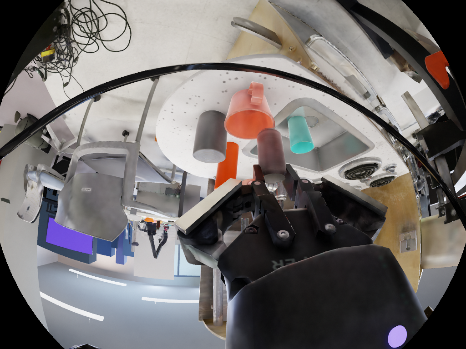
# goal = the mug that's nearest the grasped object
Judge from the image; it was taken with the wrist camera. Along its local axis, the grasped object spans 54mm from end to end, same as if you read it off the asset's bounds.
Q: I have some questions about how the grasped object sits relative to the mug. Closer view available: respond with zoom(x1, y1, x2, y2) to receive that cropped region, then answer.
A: zoom(190, 50, 340, 200)
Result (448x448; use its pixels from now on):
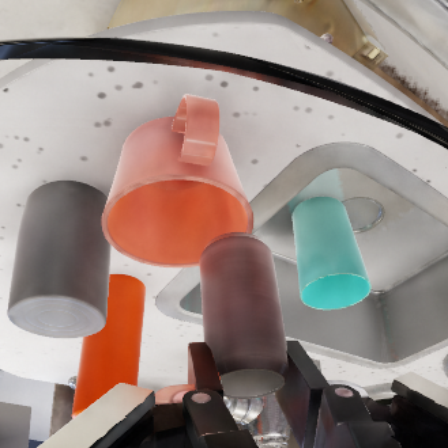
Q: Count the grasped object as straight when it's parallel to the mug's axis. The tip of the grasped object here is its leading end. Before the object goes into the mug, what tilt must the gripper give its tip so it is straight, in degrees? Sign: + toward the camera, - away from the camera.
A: +5°
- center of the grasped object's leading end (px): (235, 252)
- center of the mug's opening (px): (178, 227)
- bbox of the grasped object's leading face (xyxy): [202, 230, 267, 272]
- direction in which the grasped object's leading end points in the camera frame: [0.03, -0.90, 0.44]
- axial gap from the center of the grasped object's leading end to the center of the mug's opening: 11.1 mm
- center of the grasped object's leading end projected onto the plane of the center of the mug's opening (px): (232, 229)
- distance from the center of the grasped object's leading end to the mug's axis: 21.1 mm
